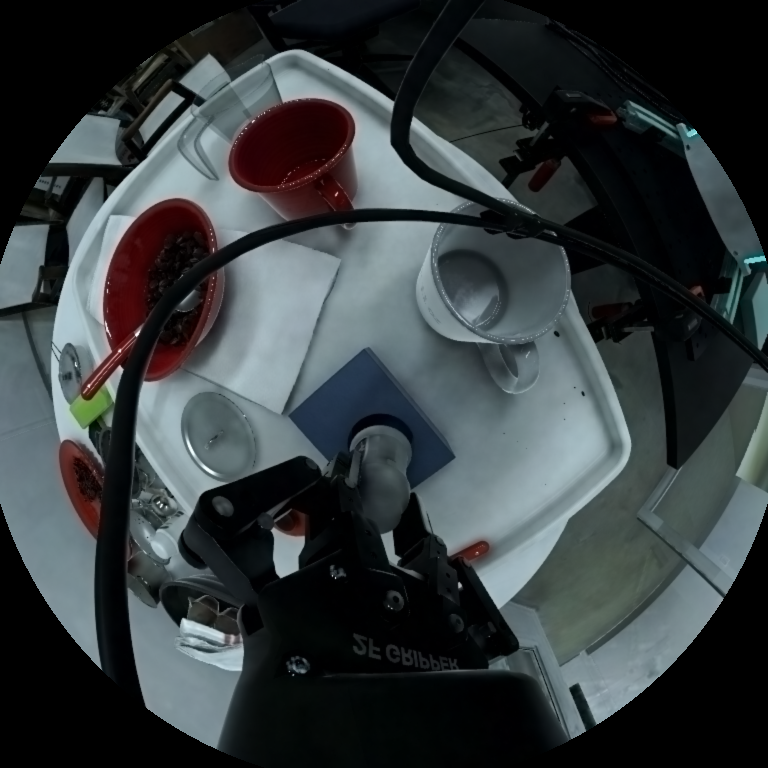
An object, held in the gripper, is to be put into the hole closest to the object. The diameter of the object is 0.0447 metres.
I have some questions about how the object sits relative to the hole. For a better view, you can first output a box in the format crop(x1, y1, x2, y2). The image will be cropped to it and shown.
crop(300, 390, 460, 550)
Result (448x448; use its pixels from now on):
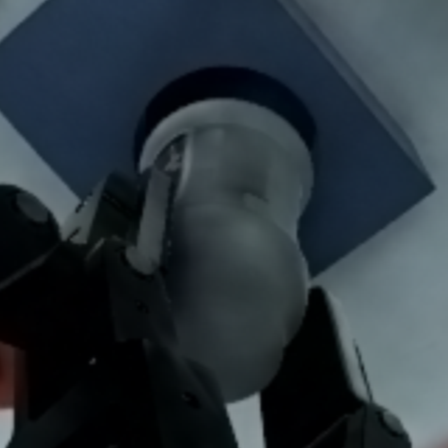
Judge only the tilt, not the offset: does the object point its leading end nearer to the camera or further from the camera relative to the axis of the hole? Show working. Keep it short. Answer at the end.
If it were straight, the object would be seen about 24° from end-on
It's seen about 30° from end-on
Its rear end leans 30 - 24 = 6° further from the camera, so its leading end points nearer to the camera
=> Nearer
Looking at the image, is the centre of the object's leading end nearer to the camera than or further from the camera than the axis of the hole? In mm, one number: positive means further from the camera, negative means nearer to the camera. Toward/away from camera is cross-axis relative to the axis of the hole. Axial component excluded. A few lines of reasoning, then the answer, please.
Leading end at (225, 175), hole at (226, 156)
Gap along the axis ≈ 4.0 mm
Pushed straight in, it lands at (226, 169)
Its miss has a component of 12.5 px further from the camera
Scale that way ≈ 3.48 px/mm
Offset = 12.5 / 3.48 = 3.6 mm
=> 3.6
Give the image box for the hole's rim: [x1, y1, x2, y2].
[133, 66, 320, 238]
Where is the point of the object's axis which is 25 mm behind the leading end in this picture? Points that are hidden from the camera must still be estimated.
(220, 228)
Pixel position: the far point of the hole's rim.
(216, 238)
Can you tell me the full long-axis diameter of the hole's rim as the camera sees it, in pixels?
188
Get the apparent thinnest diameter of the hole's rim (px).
172
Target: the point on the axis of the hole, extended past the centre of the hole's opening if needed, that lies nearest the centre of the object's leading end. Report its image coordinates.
(225, 162)
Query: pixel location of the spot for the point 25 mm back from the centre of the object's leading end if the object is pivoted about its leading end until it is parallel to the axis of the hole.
(220, 218)
